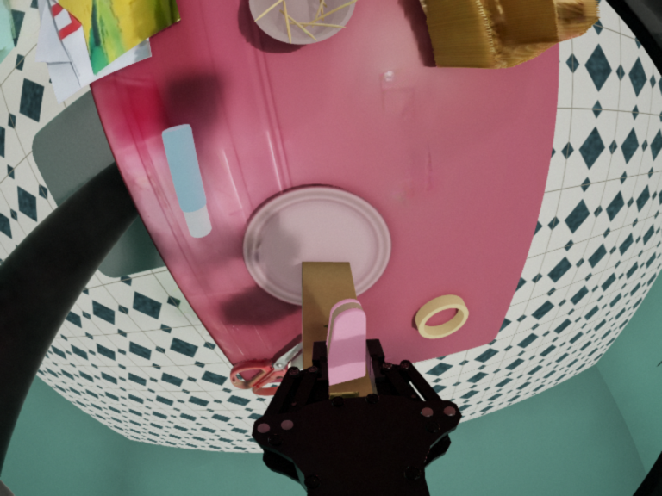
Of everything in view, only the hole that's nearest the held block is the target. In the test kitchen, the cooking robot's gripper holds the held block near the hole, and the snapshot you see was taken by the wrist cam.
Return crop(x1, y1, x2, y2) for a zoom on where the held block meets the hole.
crop(250, 260, 430, 440)
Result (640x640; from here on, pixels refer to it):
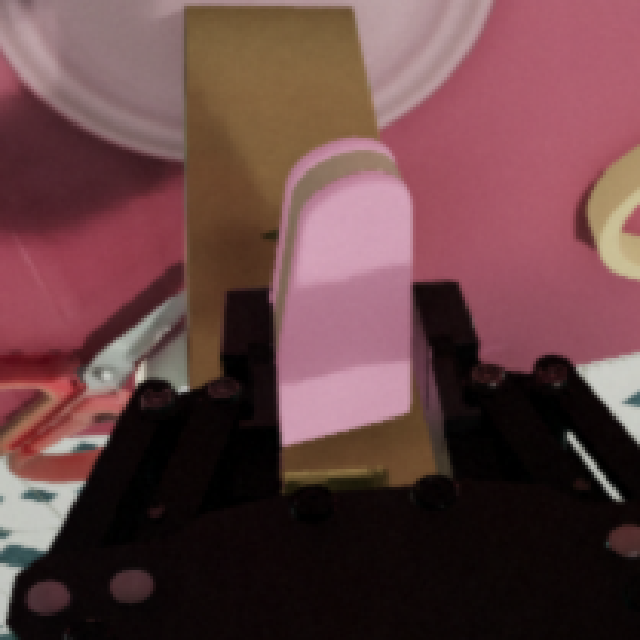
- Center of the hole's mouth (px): (311, 496)
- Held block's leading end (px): (332, 413)
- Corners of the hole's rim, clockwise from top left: (229, 473), (387, 466), (395, 517), (232, 526)
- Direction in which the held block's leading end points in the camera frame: [-0.01, 0.78, 0.62]
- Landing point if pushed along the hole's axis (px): (326, 436)
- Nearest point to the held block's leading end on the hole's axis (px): (317, 475)
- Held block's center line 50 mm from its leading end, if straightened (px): (366, 270)
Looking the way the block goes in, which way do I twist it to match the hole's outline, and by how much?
Clockwise, 11.3°
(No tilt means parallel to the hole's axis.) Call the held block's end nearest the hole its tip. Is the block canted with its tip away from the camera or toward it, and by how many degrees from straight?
Tip away from the camera, 3.1°
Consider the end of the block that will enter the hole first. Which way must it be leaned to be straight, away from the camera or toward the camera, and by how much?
Toward the camera, 3.1°
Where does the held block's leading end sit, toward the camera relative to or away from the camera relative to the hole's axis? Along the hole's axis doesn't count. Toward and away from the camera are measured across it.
Away
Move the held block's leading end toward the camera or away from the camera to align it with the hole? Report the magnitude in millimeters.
Toward, 14.6 mm
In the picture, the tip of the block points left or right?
right
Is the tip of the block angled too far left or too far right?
Too far right
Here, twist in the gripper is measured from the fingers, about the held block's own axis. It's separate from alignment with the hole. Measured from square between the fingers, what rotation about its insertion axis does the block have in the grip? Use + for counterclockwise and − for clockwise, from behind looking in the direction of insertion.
13.4°
